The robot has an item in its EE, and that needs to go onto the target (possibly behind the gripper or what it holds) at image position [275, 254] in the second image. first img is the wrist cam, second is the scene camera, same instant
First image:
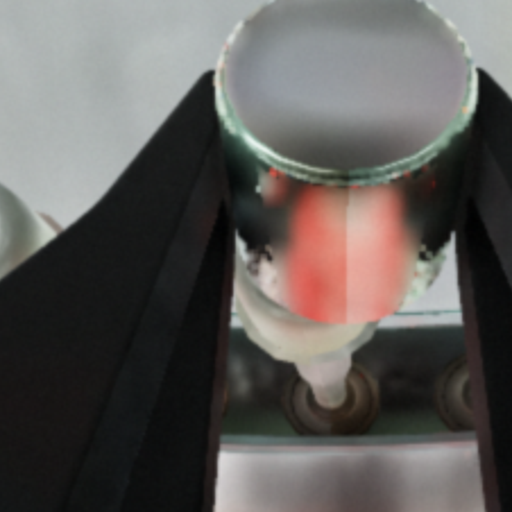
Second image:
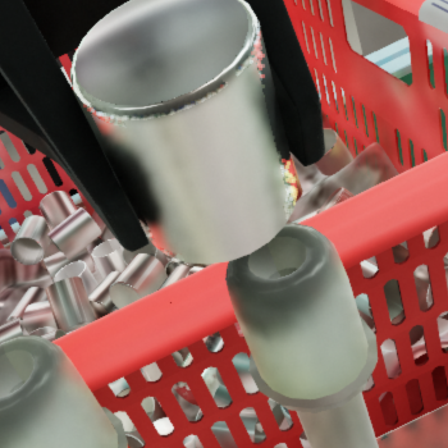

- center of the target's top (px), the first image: [302, 254]
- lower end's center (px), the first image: [344, 230]
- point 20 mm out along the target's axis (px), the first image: [295, 216]
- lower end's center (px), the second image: [216, 197]
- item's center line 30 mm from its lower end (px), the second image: [164, 54]
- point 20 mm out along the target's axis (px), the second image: [241, 161]
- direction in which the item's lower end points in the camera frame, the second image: [0.30, 0.63, 0.72]
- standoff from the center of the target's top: 15.5 mm
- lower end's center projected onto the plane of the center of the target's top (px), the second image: [244, 266]
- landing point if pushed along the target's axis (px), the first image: [344, 258]
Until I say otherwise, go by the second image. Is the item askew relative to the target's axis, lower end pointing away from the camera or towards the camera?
away
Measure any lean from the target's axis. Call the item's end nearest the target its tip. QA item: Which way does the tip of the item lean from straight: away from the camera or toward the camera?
The tip leans 14° away from the camera.
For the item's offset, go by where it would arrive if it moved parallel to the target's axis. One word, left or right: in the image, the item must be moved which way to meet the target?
right
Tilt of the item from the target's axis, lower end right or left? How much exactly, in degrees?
left, 1 degree
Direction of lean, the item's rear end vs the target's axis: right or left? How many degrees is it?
right, 1 degree
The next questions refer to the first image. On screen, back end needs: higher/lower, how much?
Lower, 14°
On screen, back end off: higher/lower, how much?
Higher, 14°
